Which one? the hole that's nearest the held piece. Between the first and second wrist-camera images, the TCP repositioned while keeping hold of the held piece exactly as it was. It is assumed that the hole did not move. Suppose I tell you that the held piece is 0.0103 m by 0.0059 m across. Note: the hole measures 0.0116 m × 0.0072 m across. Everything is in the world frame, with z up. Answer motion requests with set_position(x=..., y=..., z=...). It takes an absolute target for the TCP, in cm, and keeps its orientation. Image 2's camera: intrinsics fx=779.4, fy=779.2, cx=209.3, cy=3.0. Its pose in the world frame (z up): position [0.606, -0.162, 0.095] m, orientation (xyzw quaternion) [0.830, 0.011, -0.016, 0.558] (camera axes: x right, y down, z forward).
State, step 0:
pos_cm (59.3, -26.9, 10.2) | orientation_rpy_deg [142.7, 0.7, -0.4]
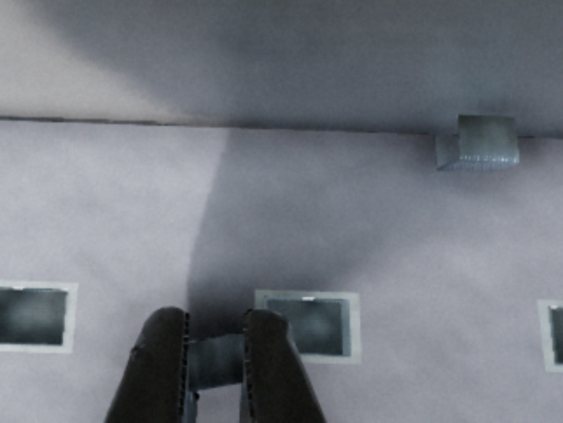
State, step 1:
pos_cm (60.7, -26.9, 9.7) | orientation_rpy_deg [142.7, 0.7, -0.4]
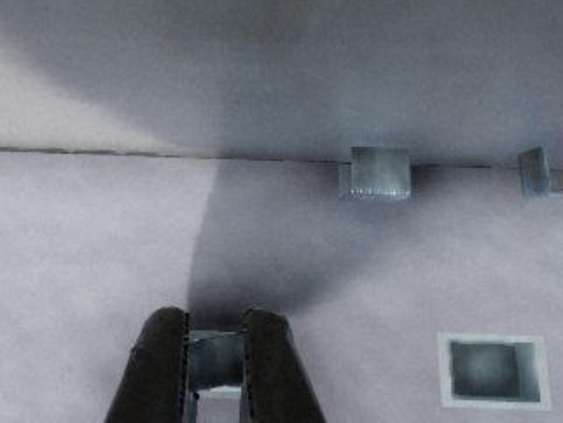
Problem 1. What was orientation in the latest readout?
[142.7, 0.7, -0.4]
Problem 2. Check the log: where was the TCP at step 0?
(59.3, -26.9, 10.2)
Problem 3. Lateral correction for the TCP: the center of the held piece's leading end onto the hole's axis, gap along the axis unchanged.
set_position(x=60.5, y=-26.9, z=9.7)
